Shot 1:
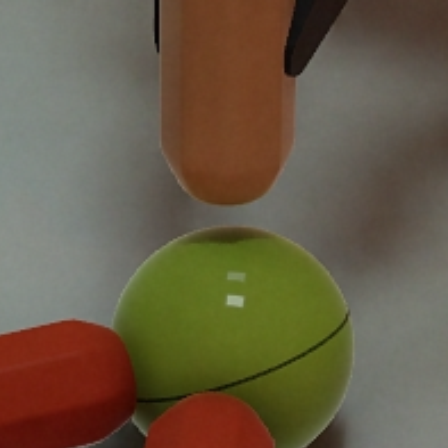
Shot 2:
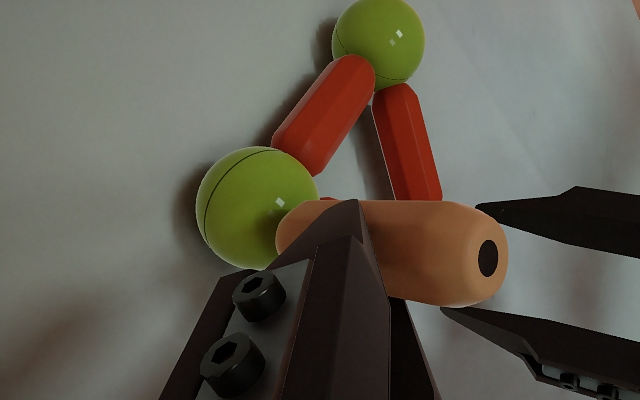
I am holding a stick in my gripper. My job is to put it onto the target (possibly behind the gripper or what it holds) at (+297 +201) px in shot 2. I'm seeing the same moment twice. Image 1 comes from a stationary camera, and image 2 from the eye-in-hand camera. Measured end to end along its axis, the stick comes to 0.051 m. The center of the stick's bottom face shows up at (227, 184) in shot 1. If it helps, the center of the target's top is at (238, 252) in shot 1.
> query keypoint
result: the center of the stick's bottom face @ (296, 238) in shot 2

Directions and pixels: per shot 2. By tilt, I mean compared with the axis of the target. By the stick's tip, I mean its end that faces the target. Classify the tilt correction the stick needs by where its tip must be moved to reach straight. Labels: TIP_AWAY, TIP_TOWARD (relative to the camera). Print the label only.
TIP_TOWARD
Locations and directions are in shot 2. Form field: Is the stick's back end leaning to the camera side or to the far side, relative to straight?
The back end leans 2° to the camera side.
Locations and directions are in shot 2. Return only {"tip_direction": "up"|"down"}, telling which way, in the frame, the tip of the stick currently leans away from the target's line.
{"tip_direction": "up"}
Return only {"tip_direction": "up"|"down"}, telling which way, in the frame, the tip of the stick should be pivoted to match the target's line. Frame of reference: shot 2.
{"tip_direction": "down"}
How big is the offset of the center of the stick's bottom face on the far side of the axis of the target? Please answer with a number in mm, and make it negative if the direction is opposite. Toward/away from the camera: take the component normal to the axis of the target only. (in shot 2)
-5
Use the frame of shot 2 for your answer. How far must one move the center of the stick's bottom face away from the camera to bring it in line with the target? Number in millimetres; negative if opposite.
5
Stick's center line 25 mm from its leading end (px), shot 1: (228, 28)
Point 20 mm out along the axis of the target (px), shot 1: (246, 137)
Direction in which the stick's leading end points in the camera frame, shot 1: [0.01, 0.82, 0.57]
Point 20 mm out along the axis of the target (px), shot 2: (353, 192)
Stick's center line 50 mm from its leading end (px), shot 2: (485, 258)
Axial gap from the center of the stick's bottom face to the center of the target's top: 4 mm
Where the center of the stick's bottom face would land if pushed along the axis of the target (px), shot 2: (286, 238)
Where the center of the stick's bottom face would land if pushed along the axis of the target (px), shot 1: (225, 206)
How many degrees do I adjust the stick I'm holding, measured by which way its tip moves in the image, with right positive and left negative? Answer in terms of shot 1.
-3°
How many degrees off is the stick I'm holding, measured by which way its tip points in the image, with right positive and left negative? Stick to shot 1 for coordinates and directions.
3°
